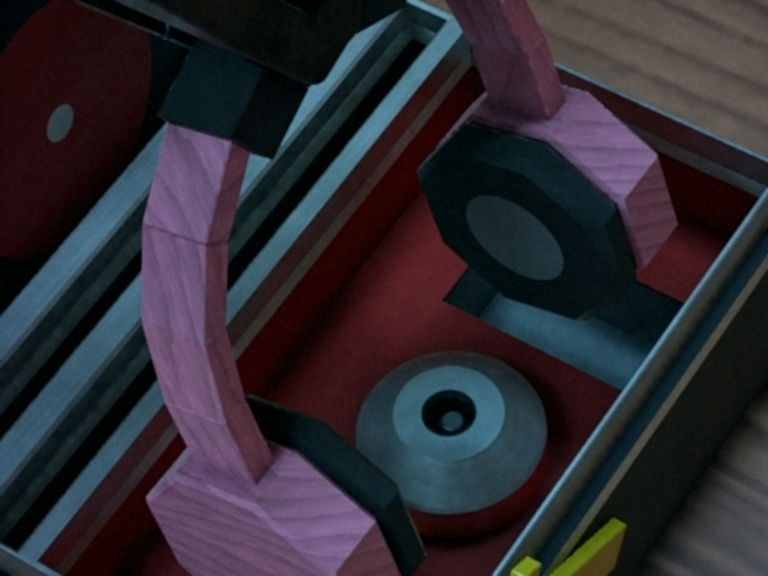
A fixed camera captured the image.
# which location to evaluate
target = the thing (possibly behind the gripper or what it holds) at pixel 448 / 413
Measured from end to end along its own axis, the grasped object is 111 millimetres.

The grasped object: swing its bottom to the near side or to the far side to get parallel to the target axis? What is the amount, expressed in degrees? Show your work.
Bottom at (452, 432)
50 mm back along its center line: (378, 251)
If it were straight, that would be at (434, 282)
The difference has a component of 43.5 px to the far side
At about 4.6 px/mm, that's 43.5 / 4.6 = 9.5 mm
Its upper end leans asin(9.5 / 50) = 11° that way, so its bottom points to the near side
Answer: Far side, 11 deg

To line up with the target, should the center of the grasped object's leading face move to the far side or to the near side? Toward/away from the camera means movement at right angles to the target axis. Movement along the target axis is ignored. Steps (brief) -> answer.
Bottom at (452, 432), target at (448, 413)
Gap along the axis ≈ 12.5 mm
Pushed straight on, it lands at (456, 466)
Its miss has a component of 53.9 px to the near side
Scale that way ≈ 4.36 px/mm
Offset = 53.9 / 4.36 = 12.4 mm
Answer: Far side
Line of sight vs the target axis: 32 deg
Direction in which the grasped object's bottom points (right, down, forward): [0.28, 0.68, 0.68]
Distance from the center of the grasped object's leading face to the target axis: 12.4 mm
